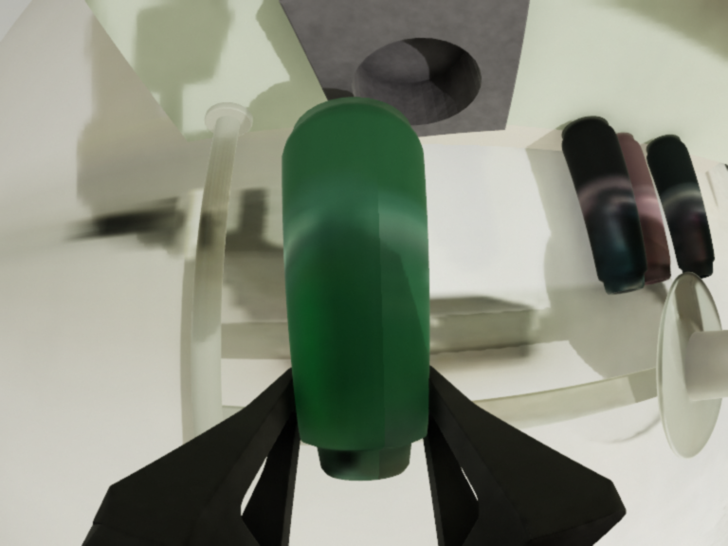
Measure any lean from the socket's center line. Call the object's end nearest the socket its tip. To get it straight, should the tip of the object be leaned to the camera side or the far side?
Lean it 5° to the camera side.

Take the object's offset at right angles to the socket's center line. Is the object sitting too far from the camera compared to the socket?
Yes

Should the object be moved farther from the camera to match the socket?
No

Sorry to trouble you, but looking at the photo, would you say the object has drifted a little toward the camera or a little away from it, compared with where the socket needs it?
away

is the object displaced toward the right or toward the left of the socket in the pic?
toward the left
